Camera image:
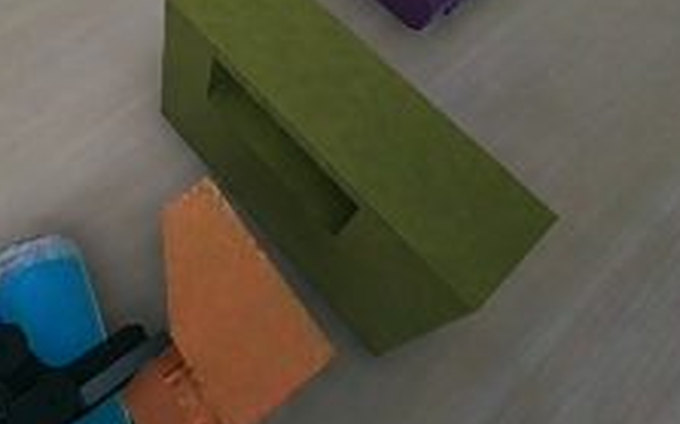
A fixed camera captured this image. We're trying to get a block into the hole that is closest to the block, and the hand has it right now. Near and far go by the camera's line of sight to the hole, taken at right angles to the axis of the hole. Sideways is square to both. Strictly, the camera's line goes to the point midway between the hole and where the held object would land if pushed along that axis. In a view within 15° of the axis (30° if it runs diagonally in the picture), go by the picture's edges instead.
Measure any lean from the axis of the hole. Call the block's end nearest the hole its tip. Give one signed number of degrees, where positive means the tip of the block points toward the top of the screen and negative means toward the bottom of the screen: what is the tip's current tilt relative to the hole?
-3
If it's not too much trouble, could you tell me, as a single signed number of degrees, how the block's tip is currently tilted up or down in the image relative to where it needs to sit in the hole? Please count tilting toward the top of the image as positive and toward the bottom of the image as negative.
-3°
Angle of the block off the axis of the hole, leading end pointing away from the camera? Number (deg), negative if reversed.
-7
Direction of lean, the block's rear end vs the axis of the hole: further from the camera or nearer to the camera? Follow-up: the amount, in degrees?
further, 7°
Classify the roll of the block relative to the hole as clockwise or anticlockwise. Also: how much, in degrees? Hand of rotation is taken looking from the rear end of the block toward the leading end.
clockwise, 6°
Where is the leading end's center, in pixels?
(263, 262)
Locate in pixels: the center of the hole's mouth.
(274, 146)
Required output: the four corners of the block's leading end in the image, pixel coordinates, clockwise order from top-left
(207, 173), (338, 353), (319, 349), (204, 188)
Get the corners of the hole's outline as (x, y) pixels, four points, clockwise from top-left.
(213, 55), (360, 207), (334, 237), (206, 98)
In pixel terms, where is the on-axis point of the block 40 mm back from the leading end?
(163, 343)
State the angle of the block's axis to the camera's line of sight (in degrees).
83°
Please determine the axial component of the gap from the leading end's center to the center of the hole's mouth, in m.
0.027 m
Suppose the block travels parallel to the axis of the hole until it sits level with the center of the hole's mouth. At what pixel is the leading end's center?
(320, 208)
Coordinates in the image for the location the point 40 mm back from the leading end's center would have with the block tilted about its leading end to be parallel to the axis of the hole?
(168, 351)
